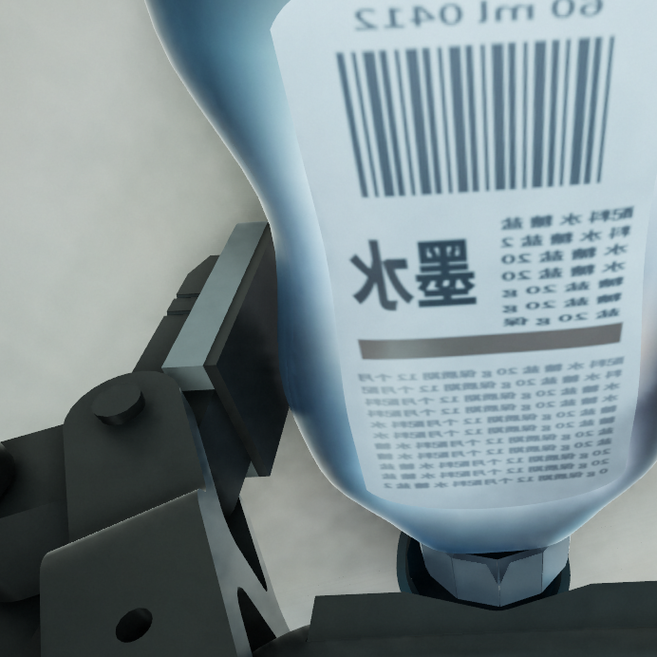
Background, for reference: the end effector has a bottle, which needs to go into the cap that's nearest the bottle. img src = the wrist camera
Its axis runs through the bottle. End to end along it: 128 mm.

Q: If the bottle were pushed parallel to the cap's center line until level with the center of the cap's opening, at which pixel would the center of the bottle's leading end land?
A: [493, 543]
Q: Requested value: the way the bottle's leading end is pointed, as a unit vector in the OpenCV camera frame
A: [0.04, 0.74, 0.67]
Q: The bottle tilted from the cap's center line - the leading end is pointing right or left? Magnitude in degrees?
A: right, 5°
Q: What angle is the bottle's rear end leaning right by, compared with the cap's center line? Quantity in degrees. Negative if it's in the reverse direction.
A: -5
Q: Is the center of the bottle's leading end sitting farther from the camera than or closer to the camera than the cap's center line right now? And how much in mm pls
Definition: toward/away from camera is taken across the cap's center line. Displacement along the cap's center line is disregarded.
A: farther, 3.5 mm
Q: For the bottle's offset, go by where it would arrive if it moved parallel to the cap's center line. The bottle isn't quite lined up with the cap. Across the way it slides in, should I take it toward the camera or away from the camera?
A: toward
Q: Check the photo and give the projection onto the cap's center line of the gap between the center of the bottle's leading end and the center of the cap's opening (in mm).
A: 3.8 mm
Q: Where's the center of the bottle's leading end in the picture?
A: [494, 533]
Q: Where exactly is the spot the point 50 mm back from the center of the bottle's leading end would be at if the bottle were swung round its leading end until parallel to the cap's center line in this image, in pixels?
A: [516, 355]
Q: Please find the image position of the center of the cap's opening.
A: [483, 555]
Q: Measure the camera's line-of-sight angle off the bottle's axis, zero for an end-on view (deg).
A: 33°
